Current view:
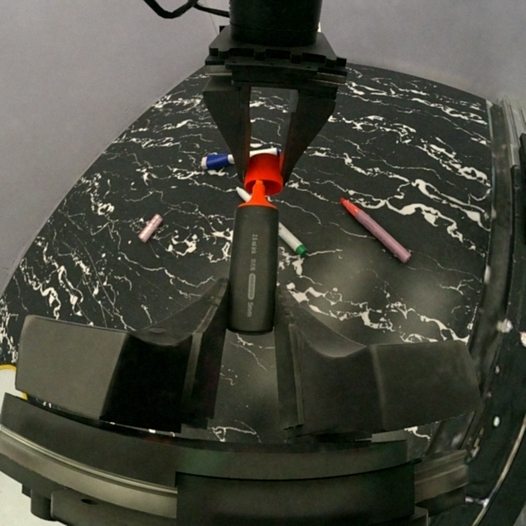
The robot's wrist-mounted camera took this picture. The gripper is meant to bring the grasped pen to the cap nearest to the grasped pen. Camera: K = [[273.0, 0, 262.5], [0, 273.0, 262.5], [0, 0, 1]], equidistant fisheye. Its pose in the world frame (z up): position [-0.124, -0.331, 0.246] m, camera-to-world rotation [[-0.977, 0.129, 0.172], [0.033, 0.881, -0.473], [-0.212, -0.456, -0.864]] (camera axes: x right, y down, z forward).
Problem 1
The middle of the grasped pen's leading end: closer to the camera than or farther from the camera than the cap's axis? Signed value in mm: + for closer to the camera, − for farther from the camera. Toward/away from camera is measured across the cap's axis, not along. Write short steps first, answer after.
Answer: Leading end at (259,179), cap at (263,187)
Gap along the axis ≈ 2.9 mm
Pushed straight in, it lands at (259,177)
Its miss has a component of 10.4 px closer to the camera
Scale that way ≈ 1.03 px/mm
Offset = 10.4 / 1.03 = 10.1 mm
So: 10.1
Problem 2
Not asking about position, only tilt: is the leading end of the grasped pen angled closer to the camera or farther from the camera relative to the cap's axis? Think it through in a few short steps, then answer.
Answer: If it were straight, the grasped pen would be seen about 43° from end-on
It's seen about 48° from end-on
Its back end leans 48 - 43 = 5° farther from the camera, so its leading end points closer to the camera
So: closer
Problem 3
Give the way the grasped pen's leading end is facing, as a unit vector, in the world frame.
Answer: [-0.09, -1.00, 0.04]
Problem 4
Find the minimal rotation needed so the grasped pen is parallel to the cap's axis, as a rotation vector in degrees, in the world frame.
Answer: [5, 0, 1]
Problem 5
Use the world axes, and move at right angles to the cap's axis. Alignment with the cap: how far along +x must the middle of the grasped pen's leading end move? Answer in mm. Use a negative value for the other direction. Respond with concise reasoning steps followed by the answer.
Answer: Move right ≈ 3.1 mm, along [-0.96, 0.08, -0.27]
Move farther from the camera ≈ 10.1 mm, along [0.27, 0.02, -0.96]
x: 3.1 × -0.96 + 10.1 × 0.27 = -0.2 mm
So: -0.2
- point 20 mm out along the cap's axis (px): (262,208)
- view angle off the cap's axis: 45 degrees
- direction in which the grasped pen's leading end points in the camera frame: [0.05, -0.91, 0.42]
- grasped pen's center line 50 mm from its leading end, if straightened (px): (254,241)
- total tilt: 5 degrees
